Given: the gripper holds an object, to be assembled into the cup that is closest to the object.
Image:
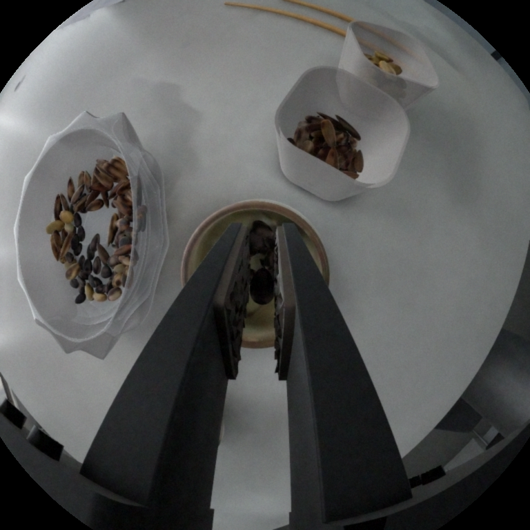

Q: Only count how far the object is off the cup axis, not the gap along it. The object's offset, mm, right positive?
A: 4.2 mm

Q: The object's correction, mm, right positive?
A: -4.2 mm

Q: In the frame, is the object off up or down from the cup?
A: down
